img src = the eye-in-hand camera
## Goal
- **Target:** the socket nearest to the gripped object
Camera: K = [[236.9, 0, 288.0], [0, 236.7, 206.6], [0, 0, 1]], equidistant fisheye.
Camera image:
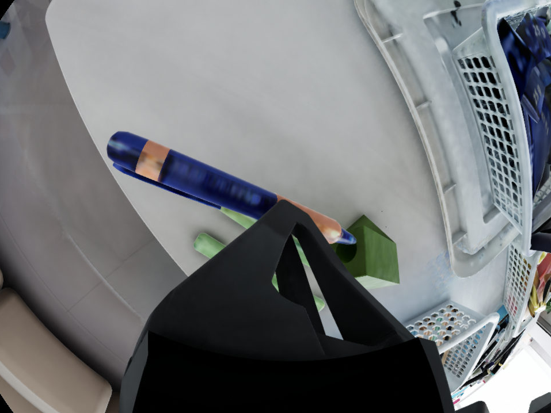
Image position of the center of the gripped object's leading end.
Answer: x=354, y=241
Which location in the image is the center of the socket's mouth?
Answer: x=345, y=250
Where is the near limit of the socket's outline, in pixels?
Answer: x=355, y=254
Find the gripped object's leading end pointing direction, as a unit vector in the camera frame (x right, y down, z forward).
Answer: [0.81, 0.33, 0.48]
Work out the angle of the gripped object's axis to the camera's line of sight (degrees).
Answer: 44
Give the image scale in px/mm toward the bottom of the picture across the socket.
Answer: 1.8
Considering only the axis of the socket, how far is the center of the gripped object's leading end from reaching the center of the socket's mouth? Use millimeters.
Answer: 3 mm
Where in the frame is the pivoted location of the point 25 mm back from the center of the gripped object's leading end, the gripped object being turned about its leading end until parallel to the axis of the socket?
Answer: x=324, y=227
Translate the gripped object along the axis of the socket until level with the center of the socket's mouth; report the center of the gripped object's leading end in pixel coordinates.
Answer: x=357, y=242
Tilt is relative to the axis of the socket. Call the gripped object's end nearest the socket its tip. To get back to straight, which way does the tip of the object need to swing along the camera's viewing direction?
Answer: Away from the camera
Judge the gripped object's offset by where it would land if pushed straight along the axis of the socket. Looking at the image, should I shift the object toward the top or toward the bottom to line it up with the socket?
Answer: Shift it toward the bottom of the image.
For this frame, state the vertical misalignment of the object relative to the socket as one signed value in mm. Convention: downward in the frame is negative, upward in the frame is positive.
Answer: +7 mm
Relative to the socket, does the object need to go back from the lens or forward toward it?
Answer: Back from the lens, 5 mm.
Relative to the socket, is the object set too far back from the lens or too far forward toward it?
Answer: Too far forward toward the lens, 5 mm.
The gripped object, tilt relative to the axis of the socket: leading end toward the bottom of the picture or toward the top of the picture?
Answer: up
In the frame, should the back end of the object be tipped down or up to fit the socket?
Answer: up
